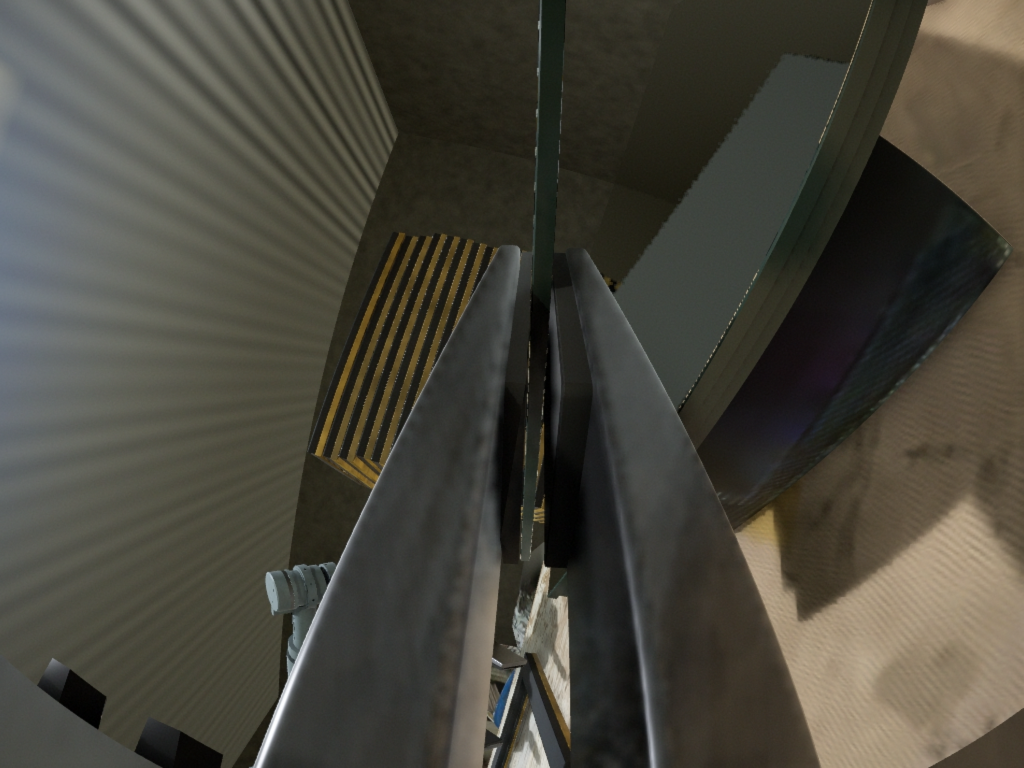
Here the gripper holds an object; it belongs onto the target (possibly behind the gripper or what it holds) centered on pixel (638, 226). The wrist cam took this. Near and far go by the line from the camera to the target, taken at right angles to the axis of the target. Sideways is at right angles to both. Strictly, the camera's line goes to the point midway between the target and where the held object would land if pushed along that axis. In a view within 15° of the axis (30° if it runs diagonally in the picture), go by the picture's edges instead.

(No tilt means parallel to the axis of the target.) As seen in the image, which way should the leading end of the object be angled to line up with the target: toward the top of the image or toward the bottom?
bottom

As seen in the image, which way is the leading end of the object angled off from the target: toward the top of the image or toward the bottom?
top

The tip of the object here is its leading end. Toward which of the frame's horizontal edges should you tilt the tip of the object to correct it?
Toward the bottom edge

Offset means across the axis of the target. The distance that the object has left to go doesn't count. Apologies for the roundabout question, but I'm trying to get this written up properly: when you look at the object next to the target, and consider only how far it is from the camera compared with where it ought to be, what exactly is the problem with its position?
It's too far from the camera

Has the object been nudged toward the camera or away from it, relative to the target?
Away from it
